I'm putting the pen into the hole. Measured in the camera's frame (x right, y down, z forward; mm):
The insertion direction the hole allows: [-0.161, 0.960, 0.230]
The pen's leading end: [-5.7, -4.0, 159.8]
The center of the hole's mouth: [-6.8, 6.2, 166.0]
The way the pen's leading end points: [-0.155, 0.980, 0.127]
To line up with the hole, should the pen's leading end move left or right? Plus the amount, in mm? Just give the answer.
1 mm right
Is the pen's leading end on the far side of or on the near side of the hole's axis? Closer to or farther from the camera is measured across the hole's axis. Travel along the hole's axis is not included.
Near side
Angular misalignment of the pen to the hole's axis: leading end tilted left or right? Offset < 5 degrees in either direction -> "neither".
neither
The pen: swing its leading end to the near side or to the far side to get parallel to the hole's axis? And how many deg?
6 degrees to the far side
